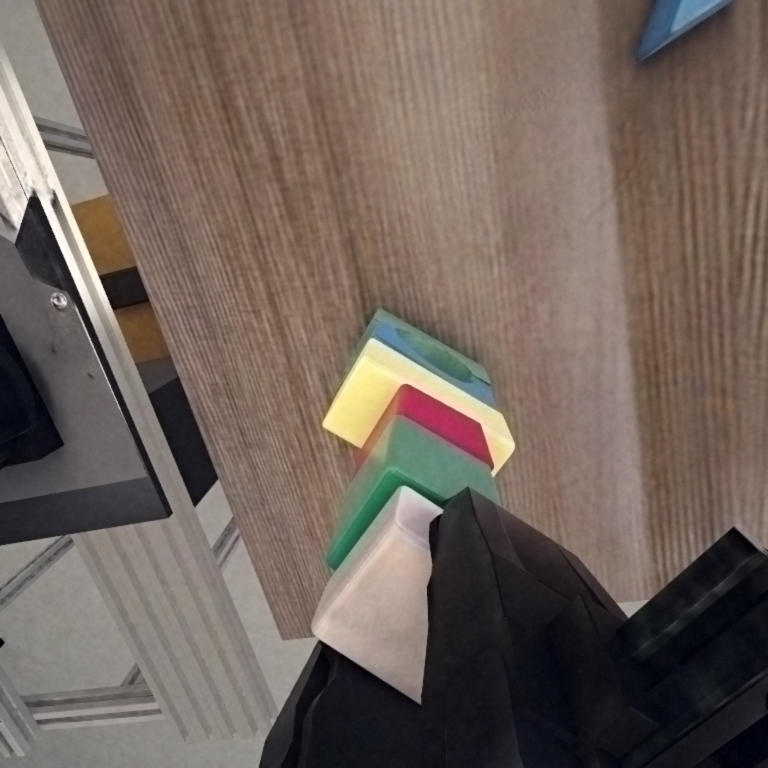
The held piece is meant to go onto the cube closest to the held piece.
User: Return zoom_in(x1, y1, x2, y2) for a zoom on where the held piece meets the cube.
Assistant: zoom_in(250, 360, 600, 710)
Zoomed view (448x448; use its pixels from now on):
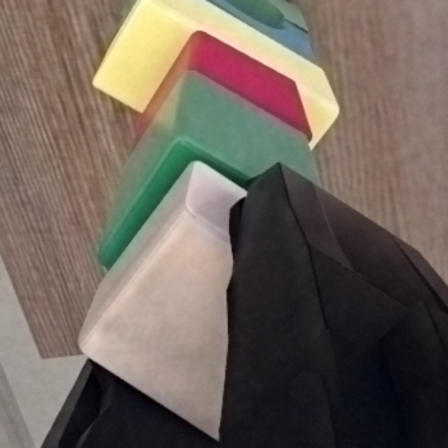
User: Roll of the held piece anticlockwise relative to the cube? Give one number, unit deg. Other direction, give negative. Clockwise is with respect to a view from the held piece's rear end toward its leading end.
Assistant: -2
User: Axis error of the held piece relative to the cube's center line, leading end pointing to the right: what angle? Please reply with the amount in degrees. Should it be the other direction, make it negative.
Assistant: +4
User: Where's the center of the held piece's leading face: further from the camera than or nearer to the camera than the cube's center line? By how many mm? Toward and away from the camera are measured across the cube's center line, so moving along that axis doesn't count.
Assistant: Further, 3 mm
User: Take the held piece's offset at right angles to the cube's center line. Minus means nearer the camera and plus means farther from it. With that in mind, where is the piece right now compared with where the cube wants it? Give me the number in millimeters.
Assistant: +3 mm
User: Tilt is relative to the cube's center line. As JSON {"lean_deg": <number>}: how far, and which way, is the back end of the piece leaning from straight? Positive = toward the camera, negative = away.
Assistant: {"lean_deg": 4}
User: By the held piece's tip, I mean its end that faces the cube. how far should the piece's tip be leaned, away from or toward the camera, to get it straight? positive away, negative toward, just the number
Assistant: -4°
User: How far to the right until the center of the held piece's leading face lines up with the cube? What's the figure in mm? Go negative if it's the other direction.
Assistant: -2
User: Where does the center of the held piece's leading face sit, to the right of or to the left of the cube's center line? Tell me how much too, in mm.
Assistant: Right, 2 mm
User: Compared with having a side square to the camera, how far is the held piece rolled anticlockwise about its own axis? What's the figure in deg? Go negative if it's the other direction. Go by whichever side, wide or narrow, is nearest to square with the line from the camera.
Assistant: -29
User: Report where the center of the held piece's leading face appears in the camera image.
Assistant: [224, 272]
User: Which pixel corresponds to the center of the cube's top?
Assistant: [210, 245]
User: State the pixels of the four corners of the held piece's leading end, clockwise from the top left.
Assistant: [194, 153], [359, 262], [251, 379], [99, 280]
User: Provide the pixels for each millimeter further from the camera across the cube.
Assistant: 5.1
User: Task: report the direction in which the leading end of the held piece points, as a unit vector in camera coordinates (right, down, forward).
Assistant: [0.15, -0.26, 0.95]
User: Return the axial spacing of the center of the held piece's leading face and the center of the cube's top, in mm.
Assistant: 3 mm
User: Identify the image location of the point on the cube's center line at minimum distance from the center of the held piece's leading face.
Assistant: [210, 257]
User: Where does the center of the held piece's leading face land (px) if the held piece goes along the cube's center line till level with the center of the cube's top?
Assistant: [224, 259]
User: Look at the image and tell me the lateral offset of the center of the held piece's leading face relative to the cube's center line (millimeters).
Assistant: 4 mm
